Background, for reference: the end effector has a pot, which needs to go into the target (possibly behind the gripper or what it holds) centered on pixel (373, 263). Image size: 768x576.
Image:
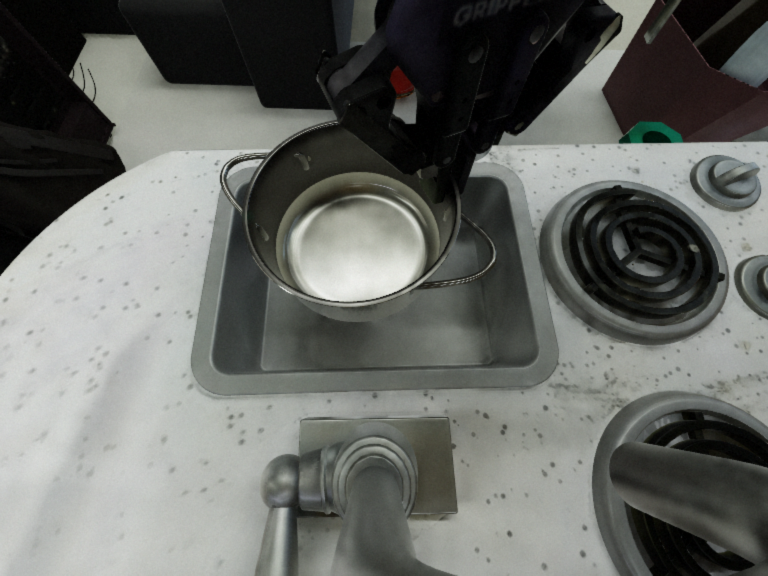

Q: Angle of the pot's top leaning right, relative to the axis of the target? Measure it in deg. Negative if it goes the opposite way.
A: -0.5

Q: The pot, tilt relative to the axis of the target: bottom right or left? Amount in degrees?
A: 0.5° right

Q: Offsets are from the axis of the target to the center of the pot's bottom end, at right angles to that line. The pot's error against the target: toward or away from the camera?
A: Away

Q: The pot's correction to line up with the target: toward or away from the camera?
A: Toward
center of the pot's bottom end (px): [359, 249]
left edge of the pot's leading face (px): [291, 255]
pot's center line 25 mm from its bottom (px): [357, 233]
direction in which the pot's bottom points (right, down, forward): [0.00, 0.34, 0.94]
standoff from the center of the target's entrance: 3.0 mm
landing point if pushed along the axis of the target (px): [360, 251]
